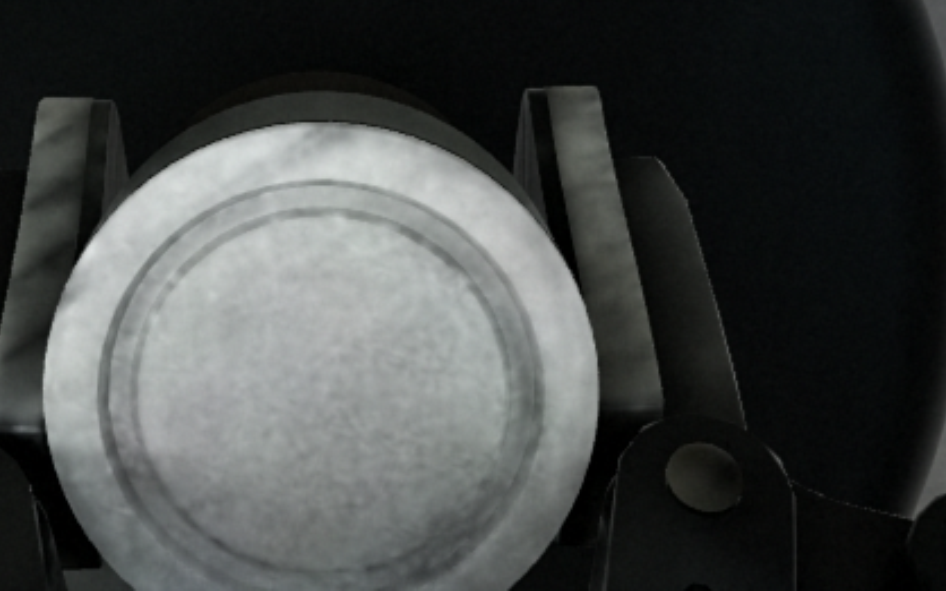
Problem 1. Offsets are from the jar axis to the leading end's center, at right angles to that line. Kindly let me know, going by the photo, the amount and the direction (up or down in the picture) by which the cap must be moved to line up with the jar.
Up, 2 mm
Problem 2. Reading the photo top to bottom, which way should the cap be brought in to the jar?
Toward the top
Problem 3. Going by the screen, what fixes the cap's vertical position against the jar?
Bring it higher
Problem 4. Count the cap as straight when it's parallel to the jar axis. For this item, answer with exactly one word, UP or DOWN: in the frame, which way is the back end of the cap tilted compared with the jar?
DOWN
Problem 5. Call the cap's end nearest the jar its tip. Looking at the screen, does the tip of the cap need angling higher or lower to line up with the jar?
Lower
